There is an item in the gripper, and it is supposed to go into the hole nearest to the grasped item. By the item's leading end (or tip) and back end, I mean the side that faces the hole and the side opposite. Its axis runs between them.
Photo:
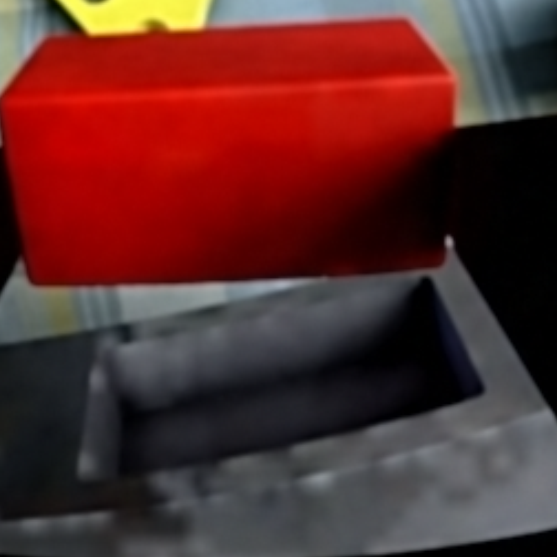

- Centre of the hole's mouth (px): [269, 376]
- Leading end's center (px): [235, 233]
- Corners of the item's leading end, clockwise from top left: [64, 196], [406, 179], [447, 271], [26, 290]
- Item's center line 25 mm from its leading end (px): [226, 81]
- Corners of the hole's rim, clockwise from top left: [94, 350], [429, 273], [488, 394], [76, 482]
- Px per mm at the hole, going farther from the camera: 3.9
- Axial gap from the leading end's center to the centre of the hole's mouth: 26.8 mm
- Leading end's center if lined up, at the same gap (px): [233, 248]
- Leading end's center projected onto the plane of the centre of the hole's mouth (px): [271, 360]
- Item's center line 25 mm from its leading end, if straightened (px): [194, 86]

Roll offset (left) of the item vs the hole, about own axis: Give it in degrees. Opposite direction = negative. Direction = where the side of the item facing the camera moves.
3

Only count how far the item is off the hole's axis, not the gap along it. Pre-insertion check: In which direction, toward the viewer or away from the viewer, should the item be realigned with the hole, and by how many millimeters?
Toward the viewer, 3.9 mm

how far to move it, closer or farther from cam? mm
closer, 3.9 mm
